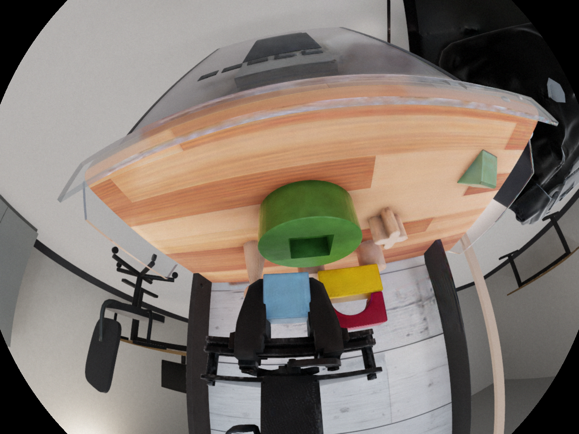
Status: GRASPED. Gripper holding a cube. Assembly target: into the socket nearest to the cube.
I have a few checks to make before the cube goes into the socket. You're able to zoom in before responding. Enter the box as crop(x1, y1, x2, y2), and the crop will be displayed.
crop(220, 160, 390, 330)
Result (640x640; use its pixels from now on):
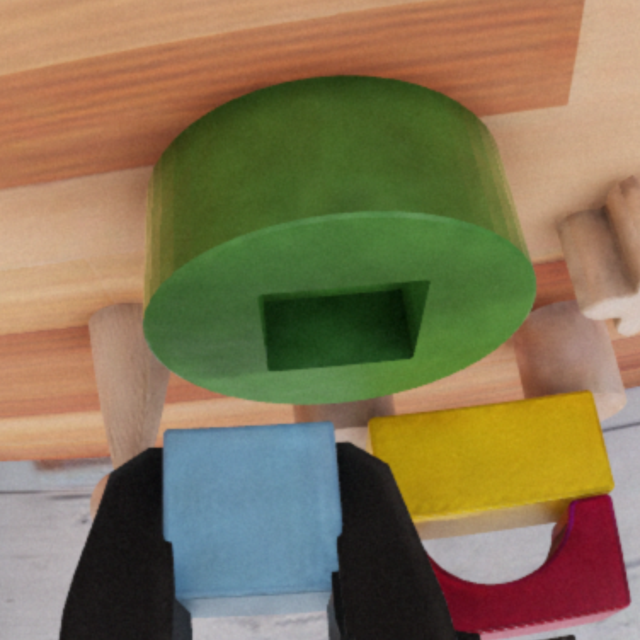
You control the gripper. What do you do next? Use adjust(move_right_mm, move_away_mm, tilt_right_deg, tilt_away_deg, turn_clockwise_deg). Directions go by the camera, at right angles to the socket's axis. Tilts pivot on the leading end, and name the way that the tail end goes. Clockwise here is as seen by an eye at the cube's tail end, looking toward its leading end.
adjust(19.1, -0.3, 1, 0, -2)
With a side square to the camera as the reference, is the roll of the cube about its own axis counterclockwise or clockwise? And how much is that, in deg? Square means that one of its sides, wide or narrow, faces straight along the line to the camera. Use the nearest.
Counterclockwise, 2°
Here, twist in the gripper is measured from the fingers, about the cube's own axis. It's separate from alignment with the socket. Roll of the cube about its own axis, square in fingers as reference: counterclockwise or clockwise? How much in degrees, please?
0°
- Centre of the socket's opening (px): (342, 330)
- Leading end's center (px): (252, 452)
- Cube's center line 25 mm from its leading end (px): (257, 585)
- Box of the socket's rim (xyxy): [257, 279, 430, 372]
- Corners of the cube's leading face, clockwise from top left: (162, 427), (333, 418), (326, 472), (184, 479)
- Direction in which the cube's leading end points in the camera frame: [-0.04, -0.81, 0.58]
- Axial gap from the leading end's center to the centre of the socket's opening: 23.5 mm
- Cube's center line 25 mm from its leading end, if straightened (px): (259, 585)
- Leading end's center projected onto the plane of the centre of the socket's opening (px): (245, 339)
